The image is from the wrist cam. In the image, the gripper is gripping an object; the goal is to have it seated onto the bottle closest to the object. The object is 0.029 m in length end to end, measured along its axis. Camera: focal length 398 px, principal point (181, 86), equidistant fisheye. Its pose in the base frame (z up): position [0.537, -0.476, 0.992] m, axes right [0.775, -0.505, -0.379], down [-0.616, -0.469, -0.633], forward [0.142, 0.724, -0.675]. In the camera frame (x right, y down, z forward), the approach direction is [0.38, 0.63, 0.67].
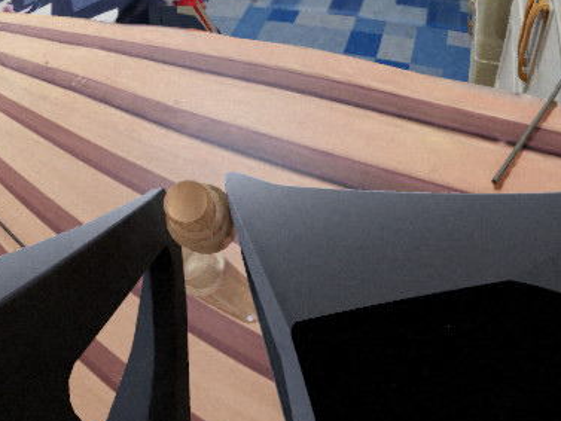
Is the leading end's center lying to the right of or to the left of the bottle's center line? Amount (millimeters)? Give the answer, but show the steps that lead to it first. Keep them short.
Leading end at (207, 224), bottle at (187, 259)
Gap along the axis ≈ 5.1 mm
Pushed straight on, it lands at (214, 232)
Its miss has a component of 28.3 px to the right
Scale that way ≈ 3.97 px/mm
Offset = 28.3 / 3.97 = 7.1 mm
Final answer: Right, 7.1 mm
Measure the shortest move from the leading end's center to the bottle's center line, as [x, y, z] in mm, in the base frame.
[-9.2, -1.1, 0.0]
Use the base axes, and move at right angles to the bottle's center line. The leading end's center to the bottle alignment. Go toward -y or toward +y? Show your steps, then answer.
Move to the right ≈ -7.1 mm, along [0.84, -0.55, 0.00]
Move toward the bottom of the picture ≈ 6.0 mm, along [-0.55, -0.84, 0.00]
y: -7.1 × -0.55 + 6.0 × -0.84 = -1.1 mm
Final answer: -y
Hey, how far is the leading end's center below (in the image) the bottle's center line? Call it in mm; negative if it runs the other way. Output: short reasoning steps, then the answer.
Leading end at (207, 224), bottle at (187, 259)
Gap along the axis ≈ 5.1 mm
Pushed straight on, it lands at (214, 232)
Its miss has a component of 22.9 px toward the top of the picture
Scale that way ≈ 3.82 px/mm
Offset = 22.9 / 3.82 = 6.0 mm
Final answer: -6.0
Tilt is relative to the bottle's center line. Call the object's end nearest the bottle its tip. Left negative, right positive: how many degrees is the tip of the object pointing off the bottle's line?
-11°
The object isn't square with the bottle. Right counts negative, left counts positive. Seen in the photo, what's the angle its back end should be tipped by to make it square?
11°
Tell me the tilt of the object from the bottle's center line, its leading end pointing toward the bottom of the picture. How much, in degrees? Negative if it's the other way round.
-15
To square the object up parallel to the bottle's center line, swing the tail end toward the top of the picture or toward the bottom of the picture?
Up
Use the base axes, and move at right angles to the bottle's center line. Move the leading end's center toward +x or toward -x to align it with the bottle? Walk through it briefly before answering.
Move to the right ≈ -7.1 mm, along [0.84, -0.55, 0.00]
Move toward the bottom of the picture ≈ 6.0 mm, along [-0.55, -0.84, 0.00]
x: -7.1 × 0.84 + 6.0 × -0.55 = -9.3 mm
Final answer: -x
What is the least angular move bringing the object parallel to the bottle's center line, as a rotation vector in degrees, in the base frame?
[-19, -1, 0]
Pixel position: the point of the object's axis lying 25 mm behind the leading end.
(190, 206)
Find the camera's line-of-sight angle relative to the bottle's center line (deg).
28°
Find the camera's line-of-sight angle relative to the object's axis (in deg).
10°
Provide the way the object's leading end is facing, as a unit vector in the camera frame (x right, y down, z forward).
[0.18, 0.45, 0.87]
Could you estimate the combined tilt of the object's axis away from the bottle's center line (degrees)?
19°
